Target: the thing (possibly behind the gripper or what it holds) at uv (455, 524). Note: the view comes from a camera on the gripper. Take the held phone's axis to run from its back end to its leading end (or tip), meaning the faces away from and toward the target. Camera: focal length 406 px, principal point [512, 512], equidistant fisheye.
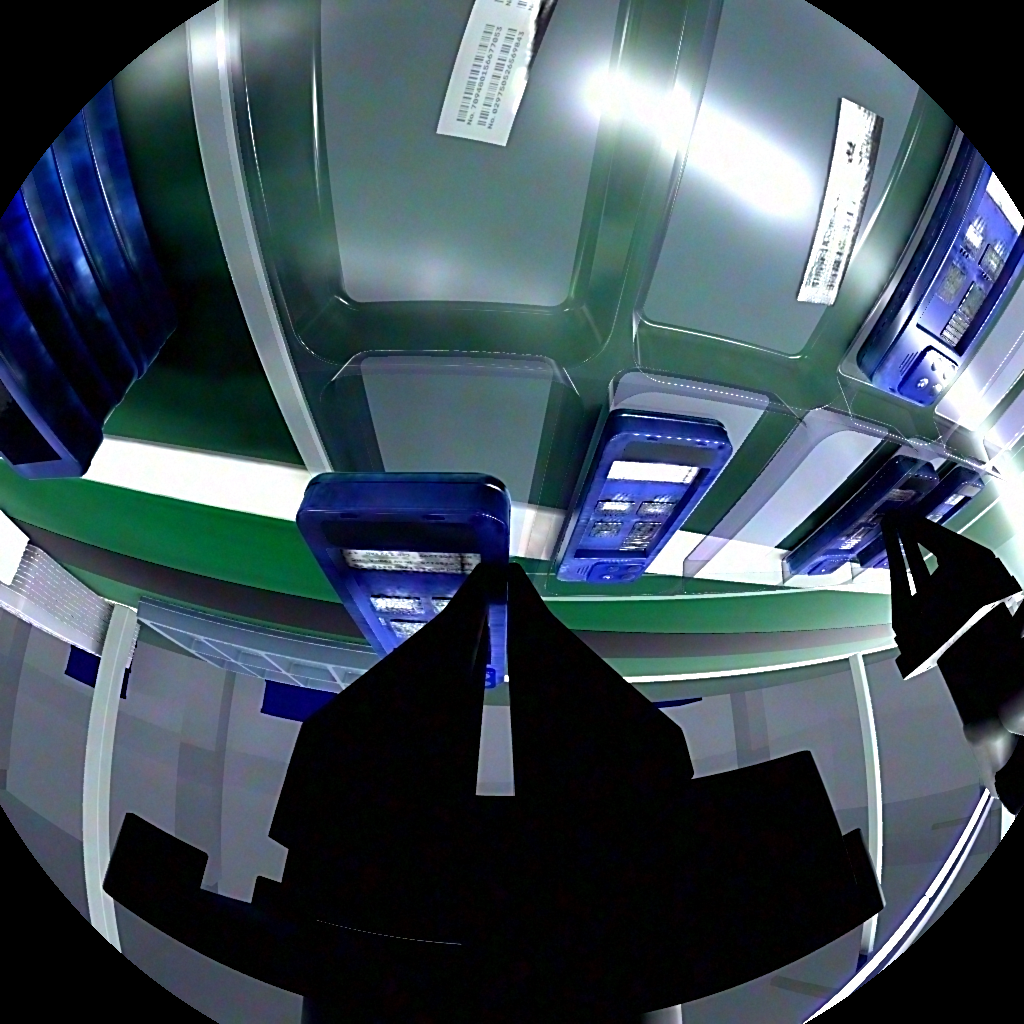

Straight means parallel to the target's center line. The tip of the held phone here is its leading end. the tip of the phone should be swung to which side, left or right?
left
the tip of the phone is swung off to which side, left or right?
right
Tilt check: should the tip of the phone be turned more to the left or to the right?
left
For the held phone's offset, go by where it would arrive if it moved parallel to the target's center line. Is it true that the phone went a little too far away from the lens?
No
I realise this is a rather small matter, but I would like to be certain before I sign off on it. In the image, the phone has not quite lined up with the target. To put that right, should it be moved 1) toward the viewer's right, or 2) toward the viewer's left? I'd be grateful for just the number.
1
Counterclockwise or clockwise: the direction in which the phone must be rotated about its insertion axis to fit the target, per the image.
clockwise
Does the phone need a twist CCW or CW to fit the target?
It needs a 3° twist CW.
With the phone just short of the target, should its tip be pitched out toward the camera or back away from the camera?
Out toward the camera
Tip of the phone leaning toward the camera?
No
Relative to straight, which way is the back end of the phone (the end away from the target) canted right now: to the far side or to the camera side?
Camera side
